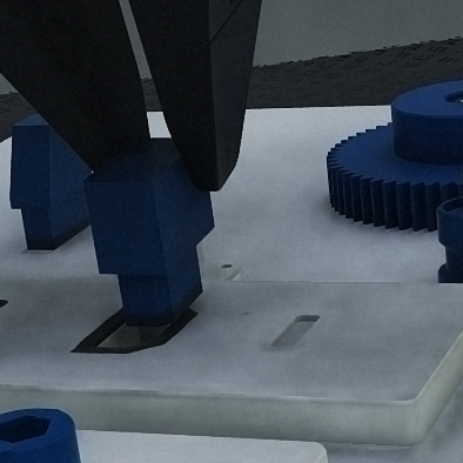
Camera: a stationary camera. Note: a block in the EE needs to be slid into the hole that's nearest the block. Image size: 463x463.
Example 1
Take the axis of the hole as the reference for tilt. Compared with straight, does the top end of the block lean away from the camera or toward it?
toward
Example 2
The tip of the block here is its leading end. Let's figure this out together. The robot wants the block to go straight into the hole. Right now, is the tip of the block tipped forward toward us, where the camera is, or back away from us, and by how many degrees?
Back away from us, 4 degrees.
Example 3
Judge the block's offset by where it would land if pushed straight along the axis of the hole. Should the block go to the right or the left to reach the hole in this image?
The left
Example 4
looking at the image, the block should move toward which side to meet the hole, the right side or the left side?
the left side
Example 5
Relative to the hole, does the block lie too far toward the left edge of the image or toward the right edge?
It lies too far toward the right edge.
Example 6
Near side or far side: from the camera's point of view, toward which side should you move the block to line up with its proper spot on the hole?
Near side
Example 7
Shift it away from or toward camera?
Toward
